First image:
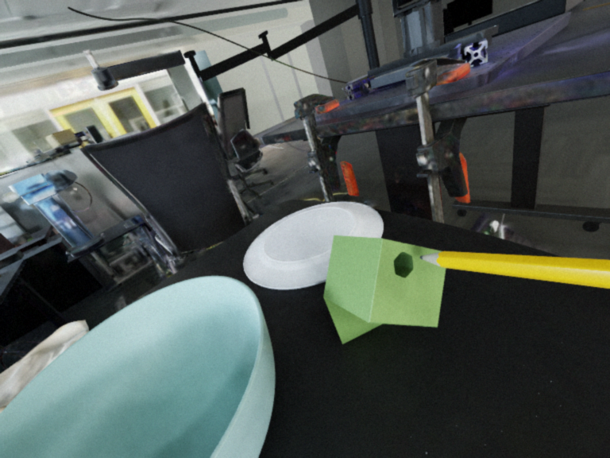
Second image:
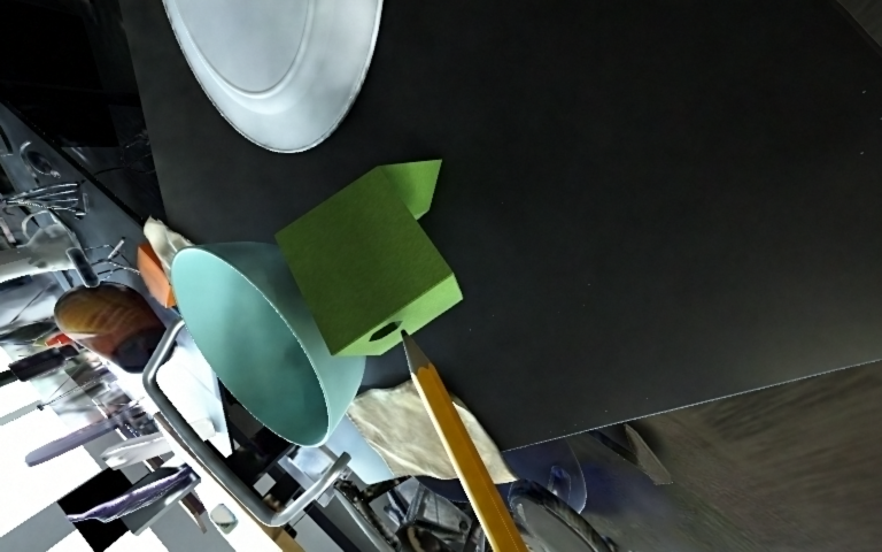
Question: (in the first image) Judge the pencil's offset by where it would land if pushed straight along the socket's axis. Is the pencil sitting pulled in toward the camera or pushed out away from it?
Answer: Pushed out away from the camera, 6.4 mm.

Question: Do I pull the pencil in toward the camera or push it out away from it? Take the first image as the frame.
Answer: Pull it in toward the camera, 6.4 mm.

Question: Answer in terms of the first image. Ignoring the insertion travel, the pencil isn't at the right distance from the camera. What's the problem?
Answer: It's too far from the camera.

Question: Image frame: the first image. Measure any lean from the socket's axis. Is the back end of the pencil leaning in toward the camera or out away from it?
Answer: toward

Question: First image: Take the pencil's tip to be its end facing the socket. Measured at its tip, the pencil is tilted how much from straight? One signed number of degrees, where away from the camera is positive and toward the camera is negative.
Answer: +4°

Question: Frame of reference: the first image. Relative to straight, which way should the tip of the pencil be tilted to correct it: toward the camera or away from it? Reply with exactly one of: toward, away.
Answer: toward

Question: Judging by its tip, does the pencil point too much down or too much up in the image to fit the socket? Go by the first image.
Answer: down

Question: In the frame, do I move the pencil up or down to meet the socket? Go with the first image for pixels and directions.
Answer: down
